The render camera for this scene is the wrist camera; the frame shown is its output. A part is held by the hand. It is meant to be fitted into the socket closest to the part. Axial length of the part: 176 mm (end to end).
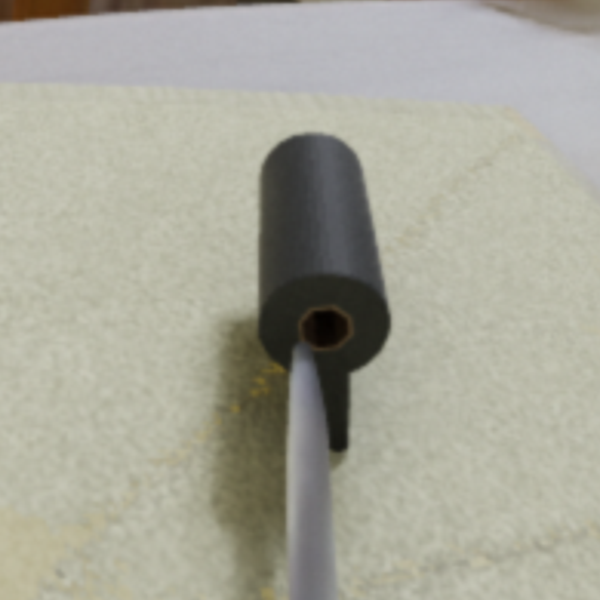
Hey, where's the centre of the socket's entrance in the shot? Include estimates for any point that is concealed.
[324, 328]

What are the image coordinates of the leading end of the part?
[302, 346]

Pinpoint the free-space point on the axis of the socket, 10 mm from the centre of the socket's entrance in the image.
[328, 369]

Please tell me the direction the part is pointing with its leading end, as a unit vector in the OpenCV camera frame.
[0.06, -0.53, 0.85]

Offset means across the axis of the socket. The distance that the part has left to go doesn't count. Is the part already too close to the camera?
No

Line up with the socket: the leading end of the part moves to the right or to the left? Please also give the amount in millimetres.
Right, 3.7 mm

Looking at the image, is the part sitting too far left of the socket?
Yes

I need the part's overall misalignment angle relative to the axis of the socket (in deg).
1°
